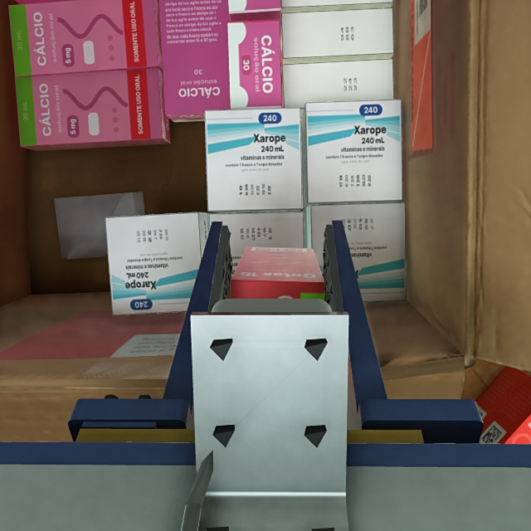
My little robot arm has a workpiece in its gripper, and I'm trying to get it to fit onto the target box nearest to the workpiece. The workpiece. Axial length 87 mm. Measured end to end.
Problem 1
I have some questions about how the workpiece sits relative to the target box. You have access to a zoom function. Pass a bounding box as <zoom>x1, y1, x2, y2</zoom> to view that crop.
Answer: <zoom>170, 180, 430, 440</zoom>
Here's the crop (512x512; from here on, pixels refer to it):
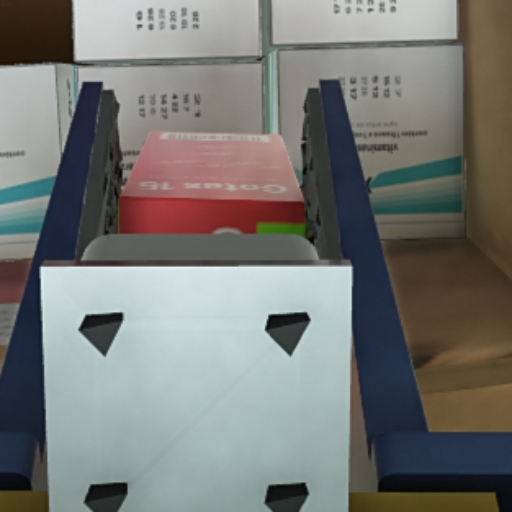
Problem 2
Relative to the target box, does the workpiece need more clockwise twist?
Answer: No.
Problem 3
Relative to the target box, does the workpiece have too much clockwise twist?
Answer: Yes.
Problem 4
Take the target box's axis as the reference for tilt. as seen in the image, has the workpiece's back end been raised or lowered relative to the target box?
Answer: it's been lowered.
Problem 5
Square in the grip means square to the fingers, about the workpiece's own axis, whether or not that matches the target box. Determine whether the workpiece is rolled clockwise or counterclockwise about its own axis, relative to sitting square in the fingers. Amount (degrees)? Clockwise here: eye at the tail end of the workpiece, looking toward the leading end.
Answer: clockwise, 2 deg
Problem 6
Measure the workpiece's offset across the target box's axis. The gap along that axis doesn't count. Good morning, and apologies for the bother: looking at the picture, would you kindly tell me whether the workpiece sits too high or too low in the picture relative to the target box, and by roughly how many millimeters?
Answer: Too low, by 6.0 mm
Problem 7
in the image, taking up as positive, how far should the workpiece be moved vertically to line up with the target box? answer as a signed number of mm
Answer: +6.0 mm
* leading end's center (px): [213, 209]
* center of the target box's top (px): [172, 161]
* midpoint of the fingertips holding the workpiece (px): [211, 144]
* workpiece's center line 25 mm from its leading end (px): [212, 231]
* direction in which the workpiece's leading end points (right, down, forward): [0.03, -0.17, 0.99]
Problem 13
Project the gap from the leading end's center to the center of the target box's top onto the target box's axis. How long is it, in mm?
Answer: Hard to tell when looking along the axis: about 64 to 103 mm. A look from the side would help.
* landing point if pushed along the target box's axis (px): [215, 180]
